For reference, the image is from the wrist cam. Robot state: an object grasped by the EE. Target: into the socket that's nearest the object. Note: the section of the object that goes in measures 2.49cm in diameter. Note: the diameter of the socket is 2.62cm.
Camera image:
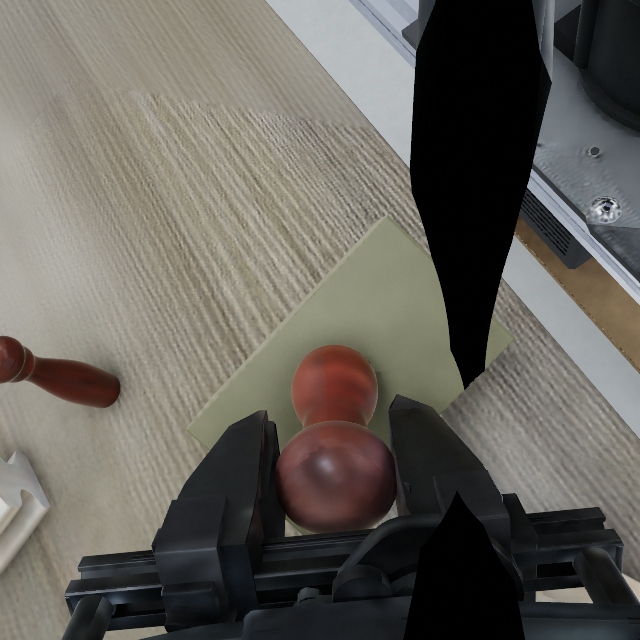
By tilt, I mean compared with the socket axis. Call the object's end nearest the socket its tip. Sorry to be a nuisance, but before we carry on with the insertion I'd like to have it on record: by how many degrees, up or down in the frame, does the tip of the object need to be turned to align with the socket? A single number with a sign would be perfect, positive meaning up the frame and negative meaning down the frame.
-15.7°

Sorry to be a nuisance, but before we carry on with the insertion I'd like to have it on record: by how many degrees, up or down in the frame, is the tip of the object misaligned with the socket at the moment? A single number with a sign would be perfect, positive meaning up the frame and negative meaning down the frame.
+15.7°

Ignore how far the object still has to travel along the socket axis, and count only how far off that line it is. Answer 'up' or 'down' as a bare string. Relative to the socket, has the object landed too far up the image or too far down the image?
up

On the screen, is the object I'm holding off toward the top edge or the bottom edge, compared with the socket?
top
